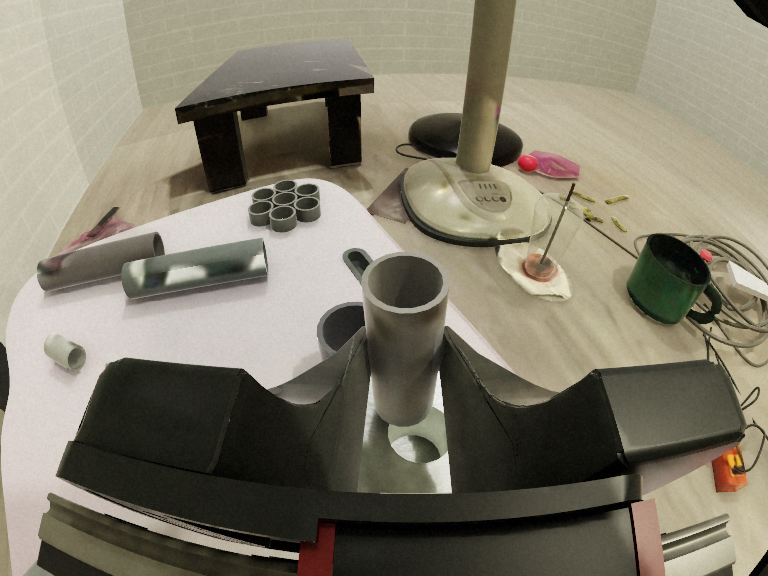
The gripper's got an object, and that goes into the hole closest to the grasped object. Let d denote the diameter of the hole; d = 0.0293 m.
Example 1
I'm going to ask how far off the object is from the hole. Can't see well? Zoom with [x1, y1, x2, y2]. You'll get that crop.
[220, 210, 520, 510]
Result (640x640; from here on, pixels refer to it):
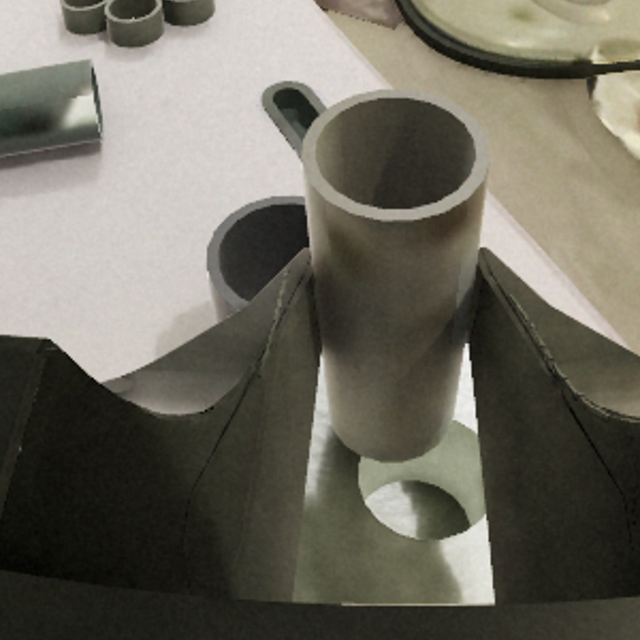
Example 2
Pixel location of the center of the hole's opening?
(428, 474)
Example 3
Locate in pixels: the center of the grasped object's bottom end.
(391, 405)
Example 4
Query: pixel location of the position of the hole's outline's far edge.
(440, 415)
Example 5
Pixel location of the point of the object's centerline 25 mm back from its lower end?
(392, 343)
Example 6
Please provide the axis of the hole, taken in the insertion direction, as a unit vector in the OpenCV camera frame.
[-0.03, 0.71, 0.70]
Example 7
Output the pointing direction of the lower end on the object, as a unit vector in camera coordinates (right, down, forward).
[0.03, 0.70, 0.71]
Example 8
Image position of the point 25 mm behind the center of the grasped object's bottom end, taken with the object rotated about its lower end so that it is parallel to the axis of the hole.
(401, 342)
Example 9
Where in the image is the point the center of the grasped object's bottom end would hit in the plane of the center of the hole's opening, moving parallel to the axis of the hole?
(390, 415)
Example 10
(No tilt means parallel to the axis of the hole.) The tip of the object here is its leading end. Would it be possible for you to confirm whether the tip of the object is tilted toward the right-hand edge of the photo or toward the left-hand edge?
It is tilted toward the right-hand edge.
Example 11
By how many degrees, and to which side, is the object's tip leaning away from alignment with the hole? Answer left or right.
3 degrees, right
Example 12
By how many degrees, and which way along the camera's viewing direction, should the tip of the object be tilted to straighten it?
2° toward the camera
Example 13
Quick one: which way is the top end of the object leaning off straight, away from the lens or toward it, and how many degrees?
Toward the lens, 2°
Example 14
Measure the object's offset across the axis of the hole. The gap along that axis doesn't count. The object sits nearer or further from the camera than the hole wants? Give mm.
Further, 12.4 mm.
